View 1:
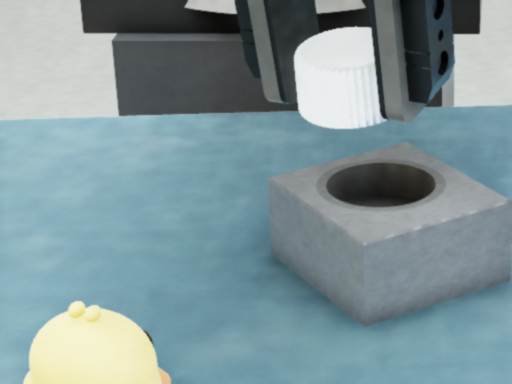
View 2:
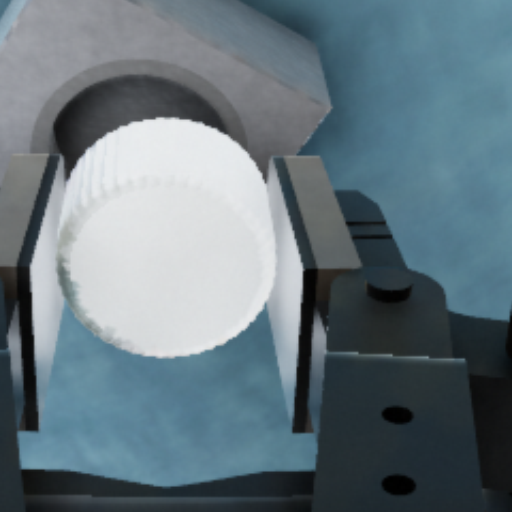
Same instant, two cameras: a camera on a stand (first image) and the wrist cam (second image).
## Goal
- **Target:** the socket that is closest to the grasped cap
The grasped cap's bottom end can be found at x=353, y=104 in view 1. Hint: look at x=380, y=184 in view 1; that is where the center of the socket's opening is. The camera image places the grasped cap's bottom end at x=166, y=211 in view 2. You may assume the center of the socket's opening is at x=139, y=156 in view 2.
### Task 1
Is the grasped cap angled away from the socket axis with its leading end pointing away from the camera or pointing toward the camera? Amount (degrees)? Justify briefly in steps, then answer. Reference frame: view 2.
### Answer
Leading end at x=166, y=211
10 mm back along its center line: x=165, y=246
If it were straight, that would be at x=165, y=253
The difference has a component of 6.9 px toward the camera
At about 5.9 px/mm, that's 6.9 / 5.9 = 1.2 mm
Its back end leans asin(1.2 / 10) = 7° that way, so its leading end points away from the camera
Answer: 7° away
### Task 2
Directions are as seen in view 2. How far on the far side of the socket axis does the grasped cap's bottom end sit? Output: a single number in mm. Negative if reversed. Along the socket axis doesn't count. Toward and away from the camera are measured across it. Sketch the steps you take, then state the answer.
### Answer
View 2: leading end at x=166, y=211, socket at x=139, y=156
View 1: leading end at x=353, y=104, socket at x=380, y=184
Let g be the gap along the axis, d the offset away from view 2's camera, and s the offset to the right in view 2
s ≈ 4.5 mm
In view 2 it looks 7.7 mm out along the axis: 0.52 g + 0.85 d - 0.02 s = 7.7
In view 1 it looks 21.9 mm out along the axis: 0.91 g + 0.35 d + 0.2 s = 21.9
Solving: g = 25.6 mm, d = -6.5 mm
Answer: -6.5
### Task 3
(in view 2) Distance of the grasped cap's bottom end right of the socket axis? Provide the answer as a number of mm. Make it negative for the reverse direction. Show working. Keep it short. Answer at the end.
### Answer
Leading end at x=166, y=211, socket at x=139, y=156
Gap along the axis ≈ 25.5 mm
Pushed straight in, it lands at x=167, y=123
Its miss has a component of 27.2 px right
Scale that way ≈ 6.08 px/mm
Offset = 27.2 / 6.08 = 4.5 mm
Answer: 4.5
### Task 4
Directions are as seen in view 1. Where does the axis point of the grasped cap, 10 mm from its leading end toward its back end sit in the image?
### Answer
x=350, y=70
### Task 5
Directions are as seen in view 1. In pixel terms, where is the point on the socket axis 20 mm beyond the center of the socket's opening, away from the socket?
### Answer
x=379, y=117
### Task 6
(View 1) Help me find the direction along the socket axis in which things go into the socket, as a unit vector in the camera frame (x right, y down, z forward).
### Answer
[0.05, 0.91, 0.41]
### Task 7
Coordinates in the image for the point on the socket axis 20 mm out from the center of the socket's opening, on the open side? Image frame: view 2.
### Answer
x=135, y=225
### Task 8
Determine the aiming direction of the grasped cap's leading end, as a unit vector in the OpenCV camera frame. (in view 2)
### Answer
[-0.02, -0.33, 0.94]
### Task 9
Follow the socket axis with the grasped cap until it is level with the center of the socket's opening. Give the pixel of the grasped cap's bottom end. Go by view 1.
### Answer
x=355, y=189
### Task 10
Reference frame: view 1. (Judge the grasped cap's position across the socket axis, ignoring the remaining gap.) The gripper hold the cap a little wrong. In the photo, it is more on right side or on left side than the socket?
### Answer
Left side
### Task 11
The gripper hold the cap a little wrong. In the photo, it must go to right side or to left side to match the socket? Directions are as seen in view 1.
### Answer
Right side
